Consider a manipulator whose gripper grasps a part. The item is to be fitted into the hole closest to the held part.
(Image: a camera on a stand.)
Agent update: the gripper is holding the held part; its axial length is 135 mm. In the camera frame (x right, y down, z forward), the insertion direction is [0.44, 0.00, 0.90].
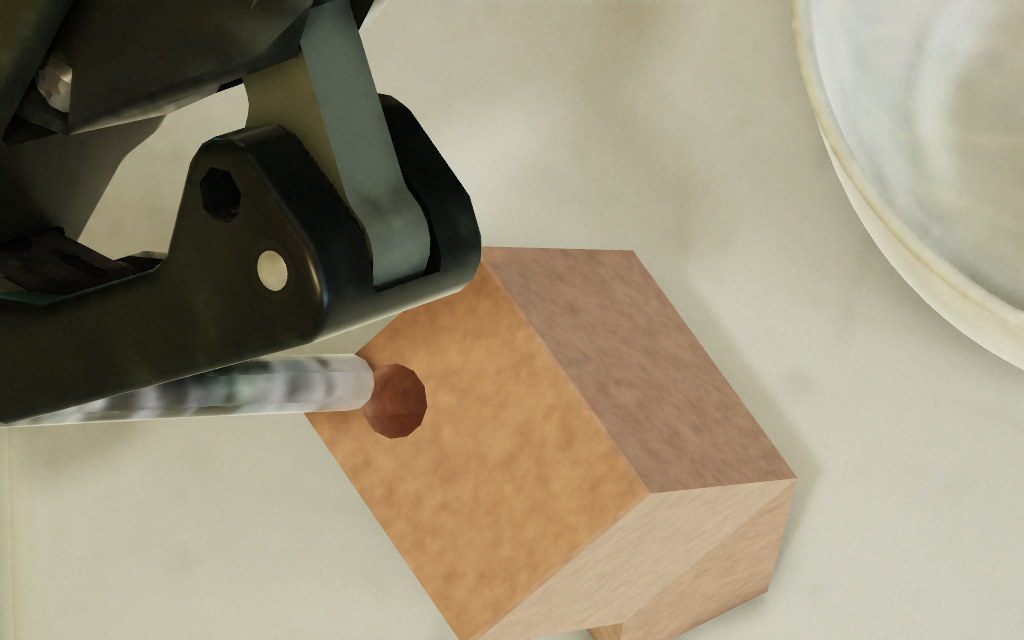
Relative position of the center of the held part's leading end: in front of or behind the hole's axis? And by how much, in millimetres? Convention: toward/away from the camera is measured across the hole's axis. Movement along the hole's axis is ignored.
behind, 4 mm

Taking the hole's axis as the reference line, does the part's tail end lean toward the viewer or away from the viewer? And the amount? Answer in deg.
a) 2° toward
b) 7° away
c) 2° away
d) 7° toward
b

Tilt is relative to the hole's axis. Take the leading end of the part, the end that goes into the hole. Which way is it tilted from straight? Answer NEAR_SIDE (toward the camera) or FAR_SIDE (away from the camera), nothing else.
NEAR_SIDE

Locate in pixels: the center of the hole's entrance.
(394, 401)

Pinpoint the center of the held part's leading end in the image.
(355, 382)

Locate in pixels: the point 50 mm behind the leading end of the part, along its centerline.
(145, 391)

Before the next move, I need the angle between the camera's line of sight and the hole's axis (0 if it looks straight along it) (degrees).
28°

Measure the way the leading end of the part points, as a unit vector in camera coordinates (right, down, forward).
[0.54, -0.01, 0.84]

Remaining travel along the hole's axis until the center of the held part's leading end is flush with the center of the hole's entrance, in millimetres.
4 mm

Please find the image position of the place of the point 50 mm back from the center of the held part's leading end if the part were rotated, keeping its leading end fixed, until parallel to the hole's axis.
(180, 388)

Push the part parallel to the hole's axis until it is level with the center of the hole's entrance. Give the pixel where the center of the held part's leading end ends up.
(366, 381)
